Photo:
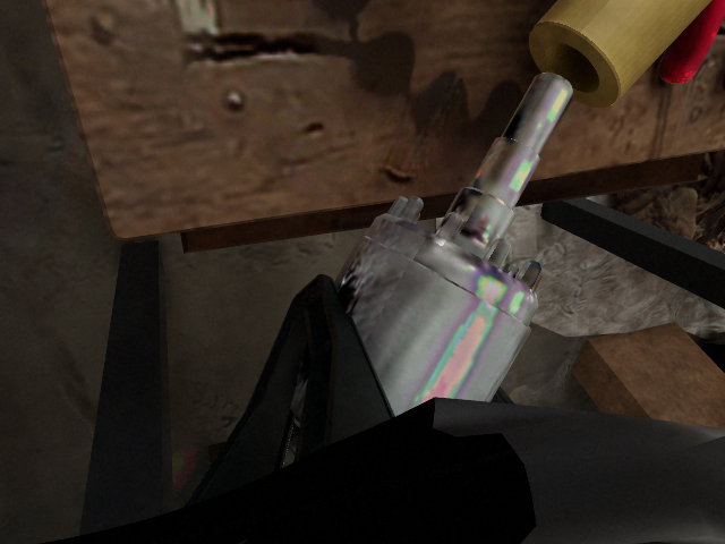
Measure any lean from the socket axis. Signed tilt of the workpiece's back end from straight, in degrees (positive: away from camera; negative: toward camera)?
-2°
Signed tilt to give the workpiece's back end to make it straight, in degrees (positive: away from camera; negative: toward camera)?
+2°
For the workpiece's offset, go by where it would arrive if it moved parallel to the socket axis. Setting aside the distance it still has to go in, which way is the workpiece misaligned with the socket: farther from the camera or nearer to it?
Nearer
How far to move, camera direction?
9 mm away from the camera.
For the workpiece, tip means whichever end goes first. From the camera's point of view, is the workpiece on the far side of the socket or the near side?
The near side
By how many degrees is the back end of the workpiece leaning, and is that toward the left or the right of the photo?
14°, toward the right.
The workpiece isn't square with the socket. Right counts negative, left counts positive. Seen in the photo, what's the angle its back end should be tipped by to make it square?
14°
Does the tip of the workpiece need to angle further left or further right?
Further right
